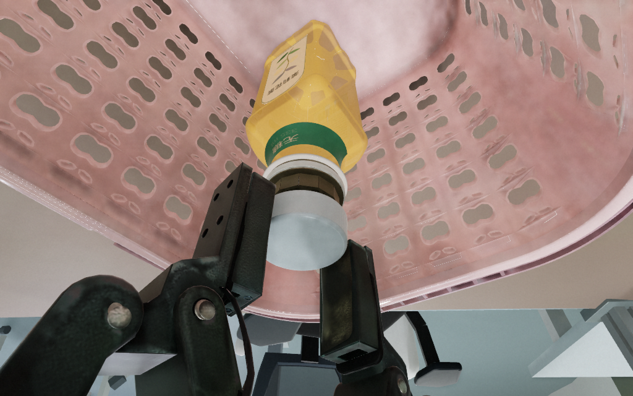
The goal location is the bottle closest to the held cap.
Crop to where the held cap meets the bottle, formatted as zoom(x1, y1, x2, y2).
zoom(220, 130, 390, 300)
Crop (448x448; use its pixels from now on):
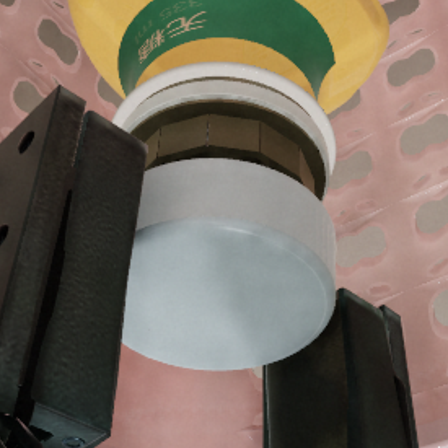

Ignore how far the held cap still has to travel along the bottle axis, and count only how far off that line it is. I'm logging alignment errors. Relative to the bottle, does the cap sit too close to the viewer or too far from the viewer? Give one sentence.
It sits too close to the viewer.

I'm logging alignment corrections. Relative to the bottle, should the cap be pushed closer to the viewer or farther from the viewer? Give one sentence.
It should be pushed farther from the viewer.
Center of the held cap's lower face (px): [216, 242]
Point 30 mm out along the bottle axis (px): [210, 364]
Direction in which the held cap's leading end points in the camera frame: [0.01, -0.71, 0.70]
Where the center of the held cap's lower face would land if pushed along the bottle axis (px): [218, 203]
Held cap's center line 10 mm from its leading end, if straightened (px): [213, 291]
